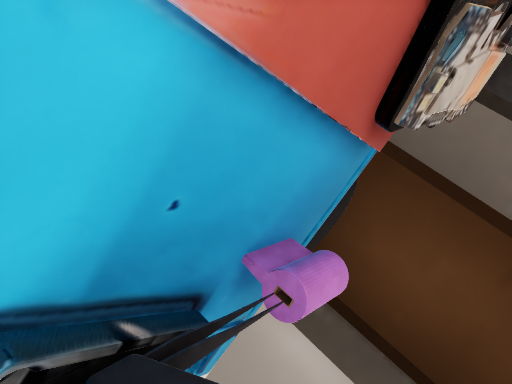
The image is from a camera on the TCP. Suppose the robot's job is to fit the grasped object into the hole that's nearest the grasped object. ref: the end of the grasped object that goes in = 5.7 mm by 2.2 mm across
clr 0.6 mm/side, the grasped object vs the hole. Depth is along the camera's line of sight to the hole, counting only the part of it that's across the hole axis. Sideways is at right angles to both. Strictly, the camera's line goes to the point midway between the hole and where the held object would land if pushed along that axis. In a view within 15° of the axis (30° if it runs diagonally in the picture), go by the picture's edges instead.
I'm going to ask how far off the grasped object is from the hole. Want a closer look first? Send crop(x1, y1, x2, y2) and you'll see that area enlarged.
crop(200, 240, 300, 340)
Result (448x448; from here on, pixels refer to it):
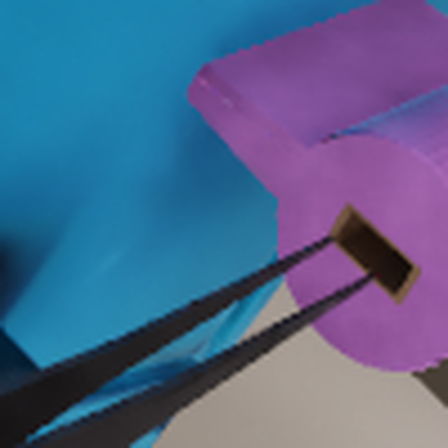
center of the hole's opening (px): [373, 253]
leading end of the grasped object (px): [354, 256]
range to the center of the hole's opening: 17.2 cm
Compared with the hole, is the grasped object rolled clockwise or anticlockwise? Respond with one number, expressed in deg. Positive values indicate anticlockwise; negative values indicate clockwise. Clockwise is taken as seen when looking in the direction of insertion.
+6
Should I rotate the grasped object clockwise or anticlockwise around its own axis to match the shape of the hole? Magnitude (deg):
clockwise, 6 degrees
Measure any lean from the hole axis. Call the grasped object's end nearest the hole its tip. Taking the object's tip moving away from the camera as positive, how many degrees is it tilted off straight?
-4°
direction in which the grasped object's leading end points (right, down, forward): [0.62, -0.17, 0.76]
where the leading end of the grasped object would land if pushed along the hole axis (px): [375, 245]
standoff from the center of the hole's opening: 3 mm
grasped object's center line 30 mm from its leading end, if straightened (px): [112, 385]
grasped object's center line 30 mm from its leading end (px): [98, 405]
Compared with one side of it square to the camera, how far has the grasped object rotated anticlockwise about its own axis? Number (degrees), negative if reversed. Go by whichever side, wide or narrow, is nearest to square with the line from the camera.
+30
